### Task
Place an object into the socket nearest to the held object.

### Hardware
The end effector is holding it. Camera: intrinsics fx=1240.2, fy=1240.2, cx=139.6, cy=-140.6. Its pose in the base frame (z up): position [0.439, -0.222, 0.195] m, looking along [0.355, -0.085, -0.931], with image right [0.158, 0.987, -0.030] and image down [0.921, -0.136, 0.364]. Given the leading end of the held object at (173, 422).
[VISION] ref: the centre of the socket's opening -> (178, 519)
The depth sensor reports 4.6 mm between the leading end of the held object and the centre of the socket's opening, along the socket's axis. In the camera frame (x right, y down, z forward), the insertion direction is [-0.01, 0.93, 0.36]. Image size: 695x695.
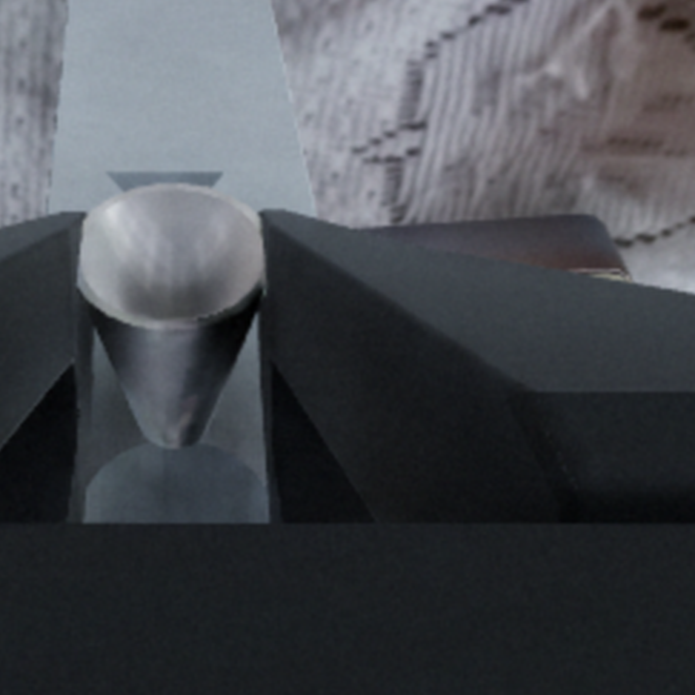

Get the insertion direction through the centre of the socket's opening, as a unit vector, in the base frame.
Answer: [0.99, -0.17, 0.00]
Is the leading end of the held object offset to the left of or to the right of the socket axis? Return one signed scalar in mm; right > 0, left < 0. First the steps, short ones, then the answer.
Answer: Leading end at (173, 422), socket at (178, 519)
Gap along the axis ≈ 4.6 mm
Pushed straight in, it lands at (172, 463)
Its miss has a component of 6.8 px left
Scale that way ≈ 12.05 px/mm
Offset = 6.8 / 12.05 = 0.6 mm
So: -0.6
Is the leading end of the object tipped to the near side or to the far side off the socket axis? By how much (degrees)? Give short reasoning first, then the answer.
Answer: Leading end at (173, 422)
10 mm back along its center line: (174, 333)
If it were straight, that would be at (176, 327)
The difference has a component of 6.0 px to the near side
At about 8.9 px/mm, that's 6.0 / 8.9 = 0.7 mm
Its back end leans asin(0.7 / 10) = 4° that way, so its leading end points to the far side
So: Far side, 4°
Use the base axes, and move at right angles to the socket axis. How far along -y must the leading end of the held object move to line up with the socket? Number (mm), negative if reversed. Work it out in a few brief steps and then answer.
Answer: Move right ≈ 0.6 mm, along [0.17, 0.99, 0.02]
Move to the far side ≈ -5.4 mm, along [0.00, 0.02, -1.00]
y: 0.6 × 0.99 + -5.4 × 0.02 = 0.5 mm
So: -0.5
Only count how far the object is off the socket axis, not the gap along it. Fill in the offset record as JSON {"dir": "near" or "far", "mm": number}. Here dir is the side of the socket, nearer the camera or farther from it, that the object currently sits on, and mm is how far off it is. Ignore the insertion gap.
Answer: {"dir": "far", "mm": 5.4}
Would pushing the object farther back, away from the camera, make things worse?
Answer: Yes
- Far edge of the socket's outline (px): (180, 439)
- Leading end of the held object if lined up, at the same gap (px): (179, 476)
